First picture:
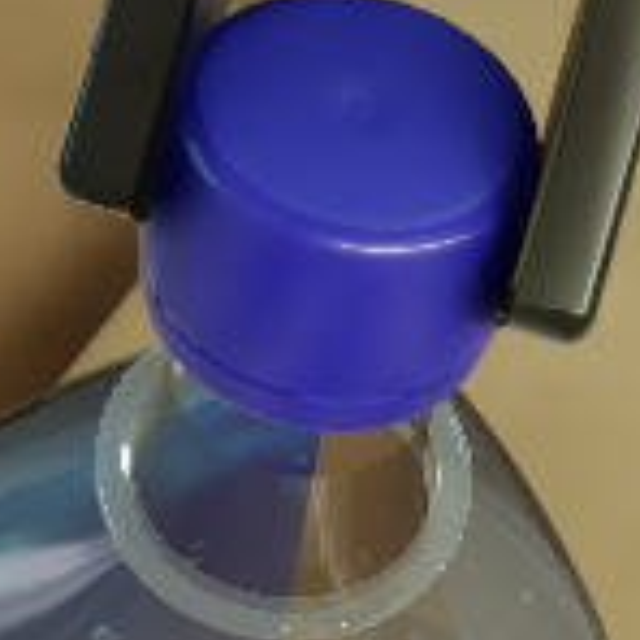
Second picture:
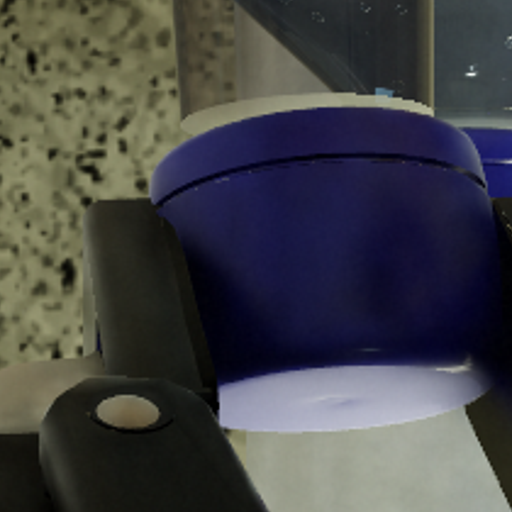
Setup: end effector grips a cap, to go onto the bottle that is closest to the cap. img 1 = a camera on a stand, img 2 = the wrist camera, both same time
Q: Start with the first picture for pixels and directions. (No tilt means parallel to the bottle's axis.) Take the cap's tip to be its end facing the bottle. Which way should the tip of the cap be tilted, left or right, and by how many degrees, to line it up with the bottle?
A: Right, 2.2 degrees
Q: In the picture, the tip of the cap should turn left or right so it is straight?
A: right
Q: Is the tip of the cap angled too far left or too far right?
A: Too far left
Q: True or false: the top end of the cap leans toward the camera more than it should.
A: False
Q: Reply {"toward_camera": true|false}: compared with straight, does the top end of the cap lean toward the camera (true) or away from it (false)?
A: {"toward_camera": false}
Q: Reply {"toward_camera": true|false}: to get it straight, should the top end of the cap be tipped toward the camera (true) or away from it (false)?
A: {"toward_camera": true}
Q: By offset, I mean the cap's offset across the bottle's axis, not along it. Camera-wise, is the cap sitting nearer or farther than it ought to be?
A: farther
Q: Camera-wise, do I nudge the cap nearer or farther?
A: nearer
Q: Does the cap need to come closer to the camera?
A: Yes.
